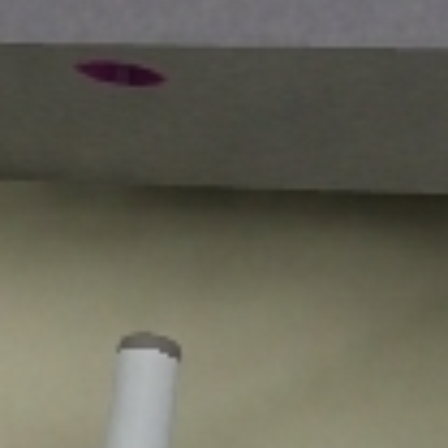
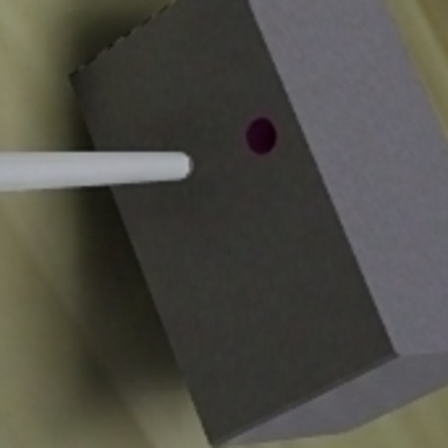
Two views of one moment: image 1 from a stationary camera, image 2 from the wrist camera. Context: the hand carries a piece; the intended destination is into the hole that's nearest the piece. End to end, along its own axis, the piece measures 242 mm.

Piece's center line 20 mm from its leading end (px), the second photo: (104, 168)
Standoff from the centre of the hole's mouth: 17.1 mm
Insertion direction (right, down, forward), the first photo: [0.16, -0.94, 0.31]
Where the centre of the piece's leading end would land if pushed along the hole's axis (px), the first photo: (183, 82)
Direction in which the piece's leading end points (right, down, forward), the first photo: [0.17, -0.86, 0.47]
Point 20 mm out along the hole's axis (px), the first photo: (81, 378)
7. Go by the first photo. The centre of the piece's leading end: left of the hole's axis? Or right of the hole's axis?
Right
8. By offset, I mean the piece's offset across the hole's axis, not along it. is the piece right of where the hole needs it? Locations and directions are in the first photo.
yes
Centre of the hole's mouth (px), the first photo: (120, 73)
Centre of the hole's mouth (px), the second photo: (261, 136)
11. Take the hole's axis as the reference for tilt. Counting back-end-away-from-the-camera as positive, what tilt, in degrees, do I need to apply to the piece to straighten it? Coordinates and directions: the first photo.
11 degrees
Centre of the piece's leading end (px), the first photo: (150, 343)
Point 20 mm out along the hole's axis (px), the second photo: (167, 138)
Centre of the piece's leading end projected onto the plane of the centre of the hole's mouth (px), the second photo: (261, 163)
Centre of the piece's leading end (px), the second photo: (181, 165)
